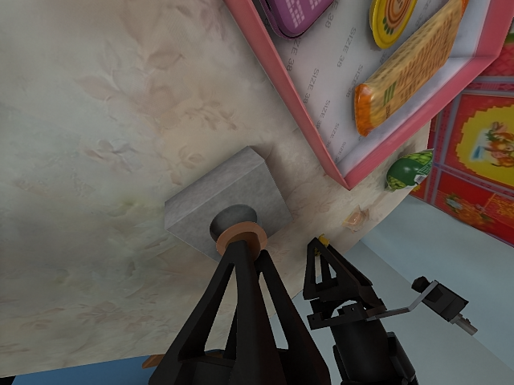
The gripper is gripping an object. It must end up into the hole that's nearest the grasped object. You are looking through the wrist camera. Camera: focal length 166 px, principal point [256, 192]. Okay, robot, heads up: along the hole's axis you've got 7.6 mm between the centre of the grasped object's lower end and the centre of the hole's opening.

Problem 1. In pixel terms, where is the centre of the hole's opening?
[239, 228]
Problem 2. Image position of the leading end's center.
[244, 242]
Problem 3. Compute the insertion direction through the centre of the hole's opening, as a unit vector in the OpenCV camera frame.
[-0.41, -0.52, 0.75]
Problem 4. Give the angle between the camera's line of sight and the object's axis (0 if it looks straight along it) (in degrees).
56°
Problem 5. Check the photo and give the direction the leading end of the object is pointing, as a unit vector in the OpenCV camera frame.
[-0.37, -0.57, 0.73]
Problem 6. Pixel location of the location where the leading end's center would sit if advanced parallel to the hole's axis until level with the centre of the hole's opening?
[241, 235]
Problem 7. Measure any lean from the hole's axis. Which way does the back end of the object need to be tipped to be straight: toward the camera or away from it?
The back end needs to be tipped toward the camera.
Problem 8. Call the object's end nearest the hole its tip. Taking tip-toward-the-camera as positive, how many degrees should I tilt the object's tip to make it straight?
-2 degrees
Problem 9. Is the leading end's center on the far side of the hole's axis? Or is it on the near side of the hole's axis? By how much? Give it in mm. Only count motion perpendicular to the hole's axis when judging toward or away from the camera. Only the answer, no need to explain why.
far side, 9 mm
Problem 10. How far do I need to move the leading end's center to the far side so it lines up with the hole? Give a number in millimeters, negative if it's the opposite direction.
-9
